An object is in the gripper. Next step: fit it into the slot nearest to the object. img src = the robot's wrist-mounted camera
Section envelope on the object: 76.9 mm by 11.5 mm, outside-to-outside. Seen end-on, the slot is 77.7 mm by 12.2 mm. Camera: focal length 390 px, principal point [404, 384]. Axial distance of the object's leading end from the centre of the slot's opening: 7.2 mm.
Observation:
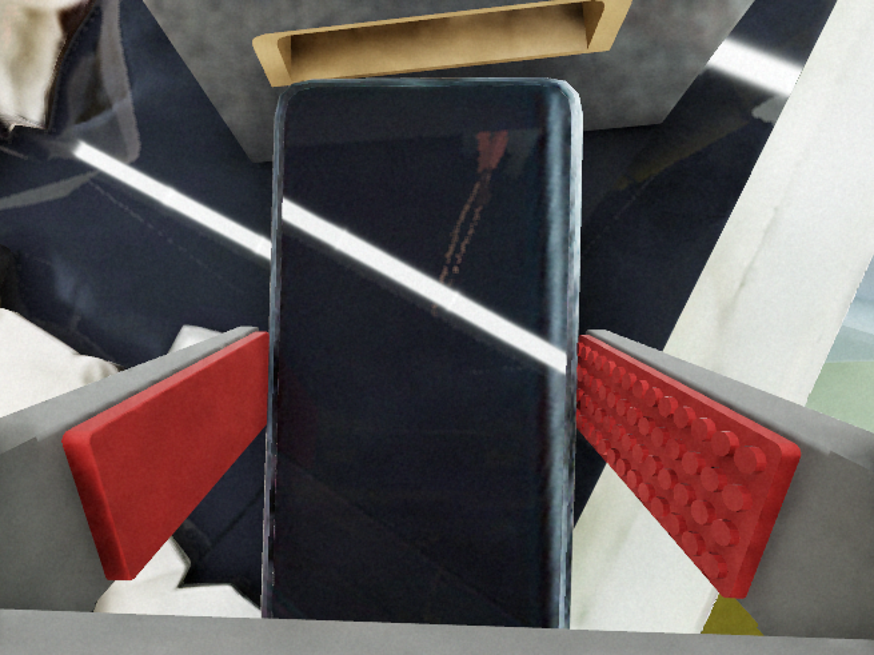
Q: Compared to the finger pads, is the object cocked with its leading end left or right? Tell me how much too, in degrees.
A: 0°
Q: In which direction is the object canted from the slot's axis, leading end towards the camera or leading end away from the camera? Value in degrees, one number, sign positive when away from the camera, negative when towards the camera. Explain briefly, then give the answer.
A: Leading end at [425, 91]
50 mm back along its center line: [421, 280]
If it were straight, that would be at [437, 275]
The difference has a component of 4.2 px away from the camera
At about 1.52 px/mm, that's 4.2 / 1.52 = 2.8 mm
Its tail end leans asin(2.8 / 50) = 3° that way, so its leading end points towards the camera
So: -3
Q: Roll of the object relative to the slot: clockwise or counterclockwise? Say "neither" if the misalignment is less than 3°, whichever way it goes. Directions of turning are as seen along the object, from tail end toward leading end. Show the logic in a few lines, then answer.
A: Across its leading end, its midline runs from [296, 93] to [559, 89]
Matched to the slot, that would run from [297, 95] to [560, 87]
So it's rolled about 1° clockwise
So: neither
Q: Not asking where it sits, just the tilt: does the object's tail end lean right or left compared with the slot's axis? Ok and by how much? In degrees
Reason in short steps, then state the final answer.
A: Leading end at [425, 91]
50 mm back along its center line: [421, 280]
If it were straight, that would be at [437, 275]
The difference has a component of 16.3 px left
At about 4.0 px/mm, that's 16.3 / 4.0 = 4.1 mm
Its tail end leans asin(4.1 / 50) = 5° that way, so its leading end points right
So: Left, 5°
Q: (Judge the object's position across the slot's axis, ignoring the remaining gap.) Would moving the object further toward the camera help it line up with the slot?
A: Yes
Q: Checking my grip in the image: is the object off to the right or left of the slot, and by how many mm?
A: Left, 3.4 mm
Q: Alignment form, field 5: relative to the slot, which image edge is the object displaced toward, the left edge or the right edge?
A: Left edge
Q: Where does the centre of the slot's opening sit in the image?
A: [436, 43]
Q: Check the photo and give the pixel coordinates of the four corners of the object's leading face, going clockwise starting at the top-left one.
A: [288, 75], [567, 71], [552, 106], [302, 108]
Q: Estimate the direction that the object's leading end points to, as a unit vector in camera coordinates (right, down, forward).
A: [0.02, -1.00, 0.05]
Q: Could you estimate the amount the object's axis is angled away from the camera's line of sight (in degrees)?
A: 50°
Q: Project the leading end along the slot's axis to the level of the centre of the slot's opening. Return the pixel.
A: [424, 66]
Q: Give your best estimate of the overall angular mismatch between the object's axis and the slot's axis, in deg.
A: 6°
